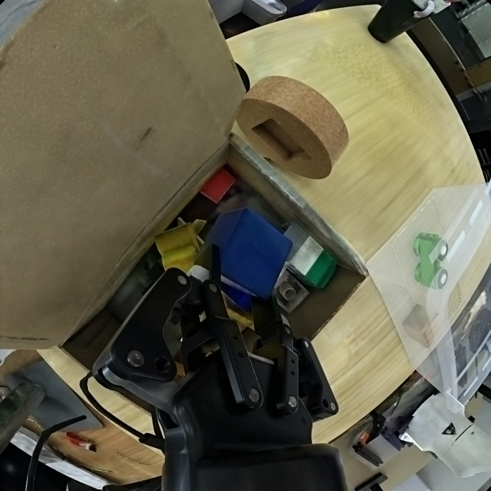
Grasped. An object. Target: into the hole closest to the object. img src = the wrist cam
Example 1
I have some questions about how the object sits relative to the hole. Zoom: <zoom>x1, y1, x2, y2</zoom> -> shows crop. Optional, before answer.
<zoom>200, 70, 450, 320</zoom>
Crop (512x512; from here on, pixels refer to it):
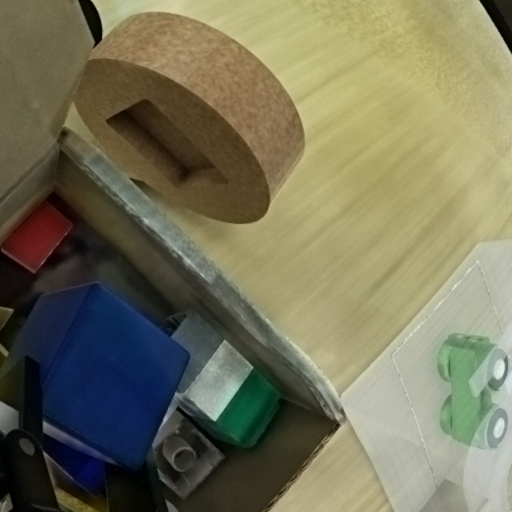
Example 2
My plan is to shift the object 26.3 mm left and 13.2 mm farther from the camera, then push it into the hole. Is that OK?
Not yet. Tilt the object's tail end 8° left and 15° farther from the camera, pivoting on its leading end. Then make that move, and push it straight in.
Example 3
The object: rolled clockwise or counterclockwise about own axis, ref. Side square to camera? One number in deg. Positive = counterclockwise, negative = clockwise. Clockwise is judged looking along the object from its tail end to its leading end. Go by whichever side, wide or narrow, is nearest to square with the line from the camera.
-28
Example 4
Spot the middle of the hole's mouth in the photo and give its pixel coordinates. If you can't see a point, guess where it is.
(164, 148)
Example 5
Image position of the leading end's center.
(114, 321)
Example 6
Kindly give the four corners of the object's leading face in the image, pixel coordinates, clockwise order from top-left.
(40, 291), (98, 277), (194, 353), (126, 352)
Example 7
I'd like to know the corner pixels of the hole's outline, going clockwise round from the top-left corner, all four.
(103, 120), (146, 97), (231, 183), (177, 189)
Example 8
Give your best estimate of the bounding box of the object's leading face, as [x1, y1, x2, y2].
[40, 277, 194, 353]
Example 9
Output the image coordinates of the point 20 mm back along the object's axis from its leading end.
(91, 366)
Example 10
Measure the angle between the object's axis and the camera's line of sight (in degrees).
71
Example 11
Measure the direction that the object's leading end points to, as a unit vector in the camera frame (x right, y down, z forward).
[0.44, -0.86, 0.24]
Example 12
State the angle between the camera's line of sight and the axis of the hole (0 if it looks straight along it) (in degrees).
66
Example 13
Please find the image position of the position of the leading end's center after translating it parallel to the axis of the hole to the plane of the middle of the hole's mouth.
(221, 175)
